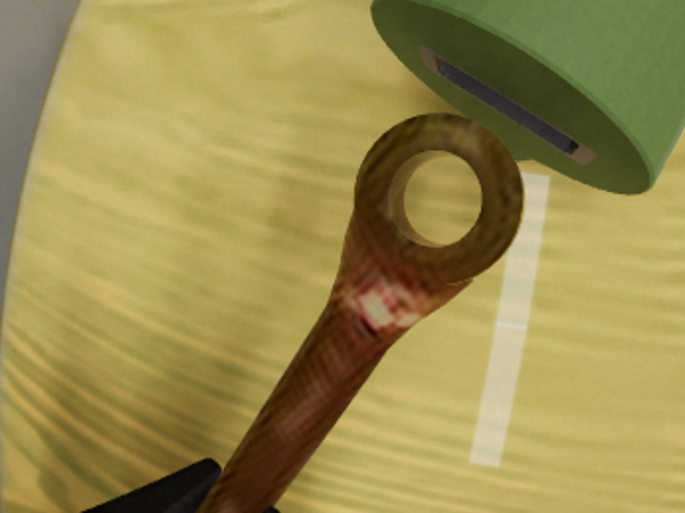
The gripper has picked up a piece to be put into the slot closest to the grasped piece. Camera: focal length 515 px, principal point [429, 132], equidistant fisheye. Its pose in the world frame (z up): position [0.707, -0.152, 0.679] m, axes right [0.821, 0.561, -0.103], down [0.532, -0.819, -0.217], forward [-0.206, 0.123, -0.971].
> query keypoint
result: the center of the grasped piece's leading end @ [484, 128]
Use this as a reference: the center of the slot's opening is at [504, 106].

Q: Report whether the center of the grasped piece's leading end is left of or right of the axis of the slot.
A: left
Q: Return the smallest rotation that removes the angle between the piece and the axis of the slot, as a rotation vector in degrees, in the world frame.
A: [-7, 0, -1]
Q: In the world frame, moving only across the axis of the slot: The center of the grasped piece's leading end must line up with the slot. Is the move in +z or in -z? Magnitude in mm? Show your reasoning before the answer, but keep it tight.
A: Move right ≈ 0.8 mm, along [0.99, 0.00, -0.12]
Move away from the camera ≈ 3.7 mm, along [-0.12, 0.00, -0.99]
z: 0.8 × -0.12 + 3.7 × -0.99 = -3.8 mm
=> -z, 3.8 mm
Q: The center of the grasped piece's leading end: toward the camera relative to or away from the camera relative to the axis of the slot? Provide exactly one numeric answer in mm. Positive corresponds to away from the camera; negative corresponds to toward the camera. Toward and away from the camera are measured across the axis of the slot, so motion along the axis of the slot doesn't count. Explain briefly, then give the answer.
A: Leading end at [484, 128], slot at [504, 106]
Gap along the axis ≈ 5.7 mm
Pushed straight in, it lands at [503, 99]
Its miss has a component of 5.6 px toward the camera
Scale that way ≈ 1.51 px/mm
Offset = 5.6 / 1.51 = 3.7 mm
=> -3.7
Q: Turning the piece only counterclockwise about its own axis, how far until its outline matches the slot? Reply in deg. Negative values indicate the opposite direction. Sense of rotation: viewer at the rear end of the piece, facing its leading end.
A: -4
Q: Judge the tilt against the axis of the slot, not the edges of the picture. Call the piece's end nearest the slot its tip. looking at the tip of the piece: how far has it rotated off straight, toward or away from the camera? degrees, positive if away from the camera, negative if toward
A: -7°
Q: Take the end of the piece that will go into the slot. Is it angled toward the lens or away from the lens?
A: Toward the lens
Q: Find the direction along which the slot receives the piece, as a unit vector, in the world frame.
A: [0.00, 1.00, 0.00]
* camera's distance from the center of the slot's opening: 8.7 cm
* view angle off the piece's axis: 86°
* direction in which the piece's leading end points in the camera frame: [0.53, -0.85, 0.01]
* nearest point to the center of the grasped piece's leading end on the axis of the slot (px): [486, 134]
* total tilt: 7°
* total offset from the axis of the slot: 3.8 mm
